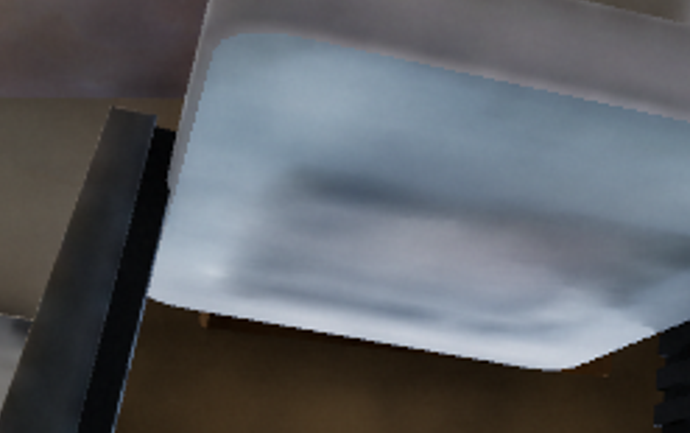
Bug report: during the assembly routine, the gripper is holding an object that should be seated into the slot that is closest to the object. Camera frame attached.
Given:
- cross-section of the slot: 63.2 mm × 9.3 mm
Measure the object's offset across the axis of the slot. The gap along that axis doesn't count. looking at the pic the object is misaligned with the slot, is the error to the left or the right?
to the left

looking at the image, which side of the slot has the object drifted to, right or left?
left

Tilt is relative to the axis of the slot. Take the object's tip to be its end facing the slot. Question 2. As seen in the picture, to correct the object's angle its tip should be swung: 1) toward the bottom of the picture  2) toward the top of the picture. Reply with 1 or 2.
2

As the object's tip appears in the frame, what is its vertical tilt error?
Tip tilted down

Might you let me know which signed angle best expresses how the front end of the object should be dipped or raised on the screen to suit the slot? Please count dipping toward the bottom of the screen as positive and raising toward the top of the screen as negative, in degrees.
-7°

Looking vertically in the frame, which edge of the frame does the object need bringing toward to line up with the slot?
The bottom edge

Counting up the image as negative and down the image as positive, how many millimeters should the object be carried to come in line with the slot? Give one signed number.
+0.7 mm

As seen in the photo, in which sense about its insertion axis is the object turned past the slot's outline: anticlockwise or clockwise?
clockwise

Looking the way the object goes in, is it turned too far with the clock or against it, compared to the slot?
With it

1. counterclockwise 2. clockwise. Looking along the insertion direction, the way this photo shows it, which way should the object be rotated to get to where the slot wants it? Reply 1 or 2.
1

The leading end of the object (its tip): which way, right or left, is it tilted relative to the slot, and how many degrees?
Left, 7°
